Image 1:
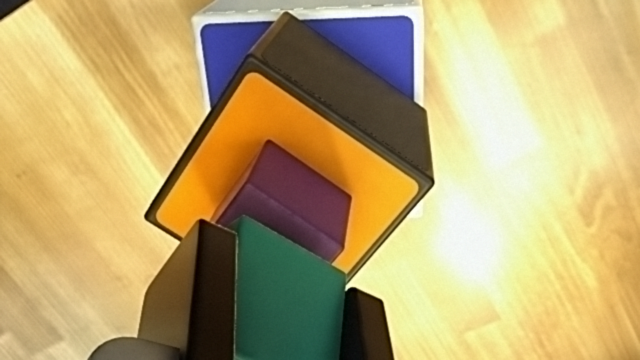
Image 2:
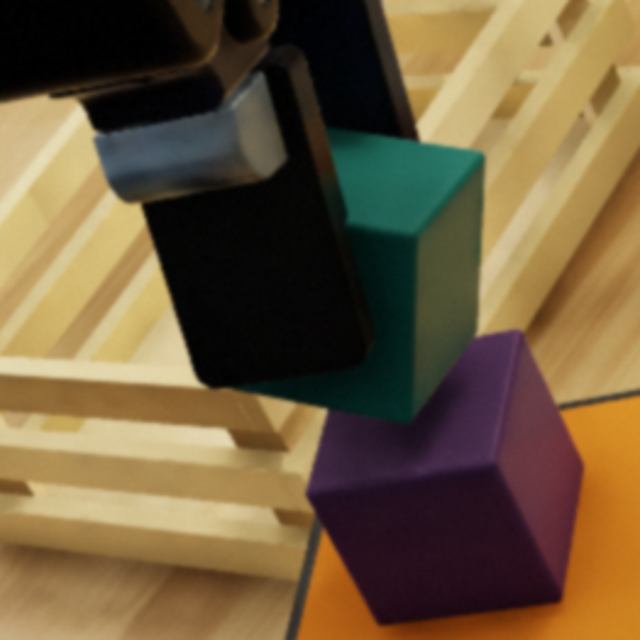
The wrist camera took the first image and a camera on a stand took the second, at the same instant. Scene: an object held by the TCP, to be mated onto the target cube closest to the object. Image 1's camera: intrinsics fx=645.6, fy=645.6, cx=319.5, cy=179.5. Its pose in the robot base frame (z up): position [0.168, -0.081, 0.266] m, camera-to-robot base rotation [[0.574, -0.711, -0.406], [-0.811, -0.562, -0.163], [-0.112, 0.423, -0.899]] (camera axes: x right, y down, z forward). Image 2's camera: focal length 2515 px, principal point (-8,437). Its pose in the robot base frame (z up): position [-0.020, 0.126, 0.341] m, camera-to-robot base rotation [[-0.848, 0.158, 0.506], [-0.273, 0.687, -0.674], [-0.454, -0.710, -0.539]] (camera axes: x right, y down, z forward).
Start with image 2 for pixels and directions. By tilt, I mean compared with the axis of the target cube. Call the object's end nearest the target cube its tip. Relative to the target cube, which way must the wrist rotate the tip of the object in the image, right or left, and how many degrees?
Right, 24.5 degrees

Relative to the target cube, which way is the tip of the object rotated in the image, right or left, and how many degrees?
Left, 24.5 degrees

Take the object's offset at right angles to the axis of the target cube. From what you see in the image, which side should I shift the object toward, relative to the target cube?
The right

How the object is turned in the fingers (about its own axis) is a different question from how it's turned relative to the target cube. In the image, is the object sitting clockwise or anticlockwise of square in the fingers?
clockwise

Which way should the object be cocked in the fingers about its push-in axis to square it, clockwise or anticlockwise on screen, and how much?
anticlockwise, 6.5°

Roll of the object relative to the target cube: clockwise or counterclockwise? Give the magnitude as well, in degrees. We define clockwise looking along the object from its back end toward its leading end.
clockwise, 8.4°

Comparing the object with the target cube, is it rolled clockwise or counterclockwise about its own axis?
clockwise

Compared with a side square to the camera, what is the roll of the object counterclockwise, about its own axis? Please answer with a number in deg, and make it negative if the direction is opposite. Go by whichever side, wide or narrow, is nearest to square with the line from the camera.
-20.8

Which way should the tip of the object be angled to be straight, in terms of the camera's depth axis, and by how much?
Away from the camera, 3.6°

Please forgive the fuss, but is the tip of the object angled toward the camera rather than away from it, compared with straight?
Yes
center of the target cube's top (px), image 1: (263,257)
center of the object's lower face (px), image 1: (258,267)
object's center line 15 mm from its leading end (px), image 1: (244,338)
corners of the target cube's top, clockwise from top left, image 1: (245,180), (347,249), (279,325), (183,264)
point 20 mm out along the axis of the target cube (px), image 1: (242,314)
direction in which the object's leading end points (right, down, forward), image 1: [0.10, -0.76, 0.64]
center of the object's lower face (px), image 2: (347,361)
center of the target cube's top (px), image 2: (412,408)
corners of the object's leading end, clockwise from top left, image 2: (291,300), (479,335), (409,429), (212,388)
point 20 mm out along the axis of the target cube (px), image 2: (352,290)
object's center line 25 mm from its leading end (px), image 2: (350,175)
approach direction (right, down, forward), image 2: [0.45, 0.71, 0.54]
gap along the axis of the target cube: 11 mm
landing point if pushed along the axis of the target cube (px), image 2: (379,422)
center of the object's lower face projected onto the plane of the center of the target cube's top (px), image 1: (268,239)
